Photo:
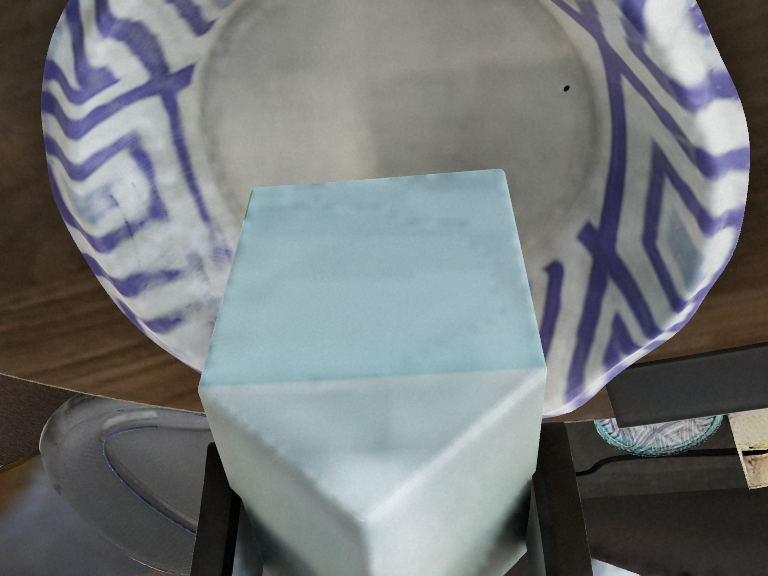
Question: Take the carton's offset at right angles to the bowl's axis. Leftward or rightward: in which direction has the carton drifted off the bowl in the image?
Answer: Rightward
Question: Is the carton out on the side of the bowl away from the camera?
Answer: Yes
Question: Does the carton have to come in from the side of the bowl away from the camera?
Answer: Yes
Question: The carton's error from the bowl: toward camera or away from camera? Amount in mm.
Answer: Away from camera, 5.4 mm.
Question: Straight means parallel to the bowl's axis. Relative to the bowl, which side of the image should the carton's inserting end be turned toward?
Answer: Right
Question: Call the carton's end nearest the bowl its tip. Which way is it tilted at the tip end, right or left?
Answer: left
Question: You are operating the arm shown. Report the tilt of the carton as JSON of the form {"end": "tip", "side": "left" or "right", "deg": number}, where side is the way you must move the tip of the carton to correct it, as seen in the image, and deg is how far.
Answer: {"end": "tip", "side": "right", "deg": 6}
